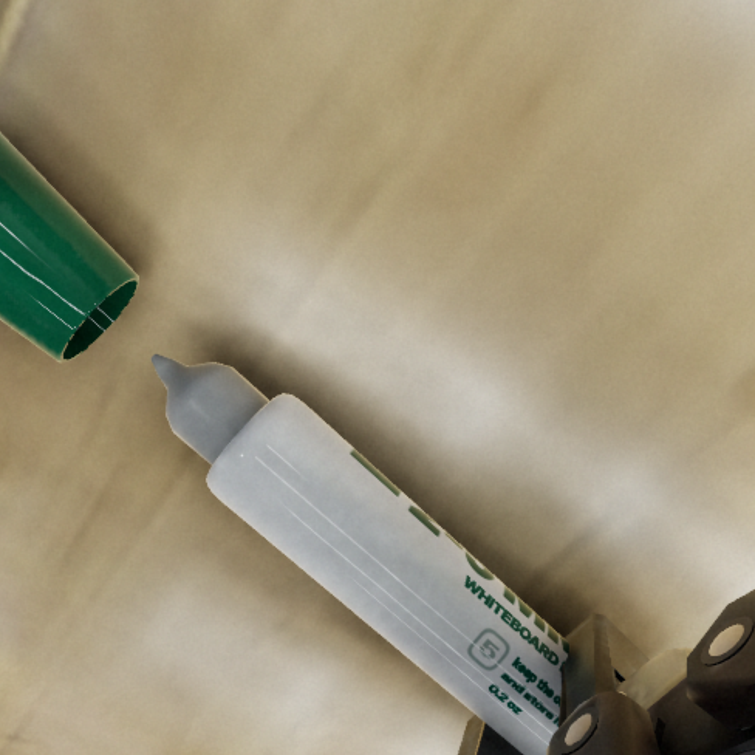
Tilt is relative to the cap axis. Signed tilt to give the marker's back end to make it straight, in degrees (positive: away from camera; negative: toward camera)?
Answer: +6°
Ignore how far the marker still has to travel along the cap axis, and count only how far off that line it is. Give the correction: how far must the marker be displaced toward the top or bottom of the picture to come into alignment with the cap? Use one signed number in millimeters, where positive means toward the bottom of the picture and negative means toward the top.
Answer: +1.0 mm
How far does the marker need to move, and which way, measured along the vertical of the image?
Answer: 1.0 mm toward the bottom
